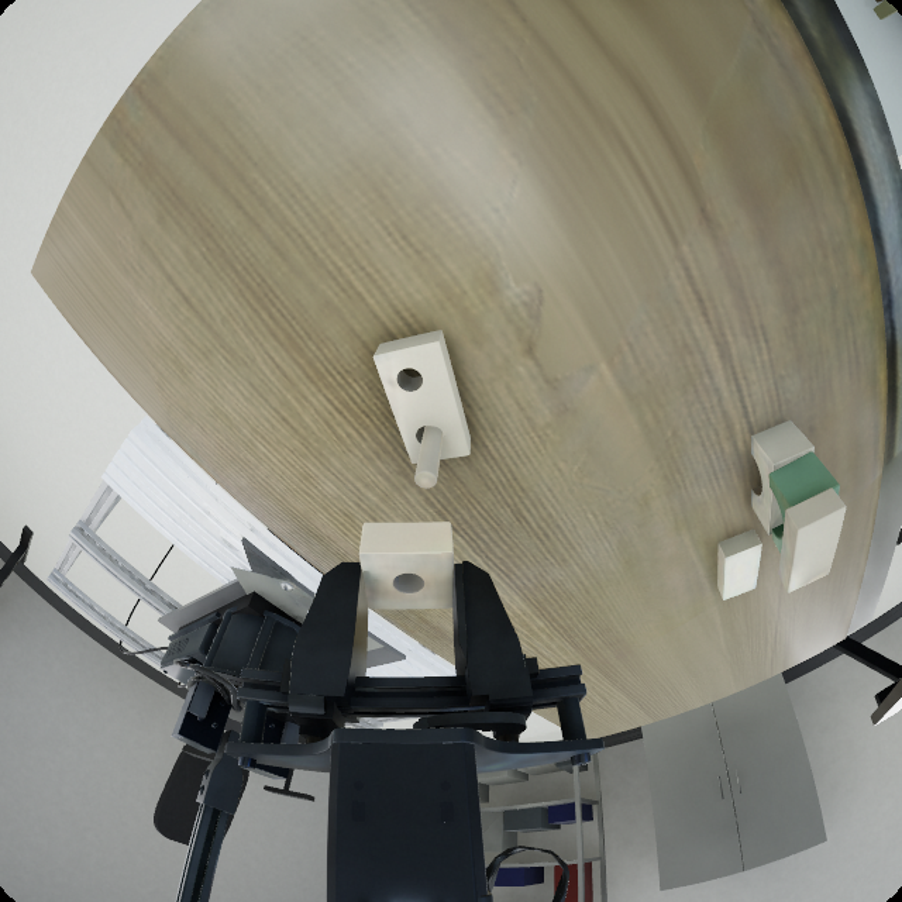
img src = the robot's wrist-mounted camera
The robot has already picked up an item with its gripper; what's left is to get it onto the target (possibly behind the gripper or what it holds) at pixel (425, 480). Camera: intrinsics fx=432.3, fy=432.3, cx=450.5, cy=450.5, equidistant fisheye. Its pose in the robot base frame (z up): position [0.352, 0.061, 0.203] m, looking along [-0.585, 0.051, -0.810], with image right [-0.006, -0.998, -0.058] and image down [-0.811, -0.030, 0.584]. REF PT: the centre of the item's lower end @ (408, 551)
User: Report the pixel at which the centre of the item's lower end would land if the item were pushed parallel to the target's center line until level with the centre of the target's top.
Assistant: (419, 490)
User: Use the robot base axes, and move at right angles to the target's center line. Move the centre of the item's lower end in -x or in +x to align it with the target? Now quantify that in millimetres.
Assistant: +x, 5.5 mm
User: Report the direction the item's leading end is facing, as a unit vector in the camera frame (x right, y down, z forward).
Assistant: [-0.06, -0.53, 0.85]
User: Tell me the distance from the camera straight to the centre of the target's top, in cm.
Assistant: 17.5 cm
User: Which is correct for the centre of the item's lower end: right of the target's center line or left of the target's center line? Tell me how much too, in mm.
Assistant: left, 1.9 mm
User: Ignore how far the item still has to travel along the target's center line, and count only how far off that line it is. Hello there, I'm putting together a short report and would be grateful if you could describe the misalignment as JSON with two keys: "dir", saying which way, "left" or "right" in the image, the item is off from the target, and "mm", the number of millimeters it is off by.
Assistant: {"dir": "left", "mm": 1.9}
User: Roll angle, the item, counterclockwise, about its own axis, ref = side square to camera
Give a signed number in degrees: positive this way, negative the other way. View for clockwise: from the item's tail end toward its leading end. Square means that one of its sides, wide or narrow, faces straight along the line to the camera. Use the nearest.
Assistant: 3
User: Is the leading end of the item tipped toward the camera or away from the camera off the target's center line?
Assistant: away
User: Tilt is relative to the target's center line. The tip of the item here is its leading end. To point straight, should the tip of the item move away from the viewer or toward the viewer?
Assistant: toward
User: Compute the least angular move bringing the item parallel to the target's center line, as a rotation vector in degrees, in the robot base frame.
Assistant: [-7, -4, 0]
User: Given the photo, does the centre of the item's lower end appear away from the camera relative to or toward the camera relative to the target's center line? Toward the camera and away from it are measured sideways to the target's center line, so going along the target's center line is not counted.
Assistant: away
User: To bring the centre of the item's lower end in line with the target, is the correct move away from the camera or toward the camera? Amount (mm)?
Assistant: toward, 5.9 mm
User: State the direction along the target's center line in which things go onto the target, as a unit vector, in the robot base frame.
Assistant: [0.00, 0.00, -1.00]
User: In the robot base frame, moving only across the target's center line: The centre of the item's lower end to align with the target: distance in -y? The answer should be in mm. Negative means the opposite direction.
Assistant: 2.9
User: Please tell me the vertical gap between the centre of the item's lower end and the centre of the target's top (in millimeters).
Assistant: 33.3 mm
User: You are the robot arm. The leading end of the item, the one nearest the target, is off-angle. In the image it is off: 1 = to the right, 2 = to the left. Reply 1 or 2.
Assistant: 2
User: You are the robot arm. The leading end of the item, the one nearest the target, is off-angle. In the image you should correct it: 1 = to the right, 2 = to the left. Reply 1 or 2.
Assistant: 1
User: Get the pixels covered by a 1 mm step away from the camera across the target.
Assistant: 1.9
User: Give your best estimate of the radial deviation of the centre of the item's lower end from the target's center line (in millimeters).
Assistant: 6.2 mm
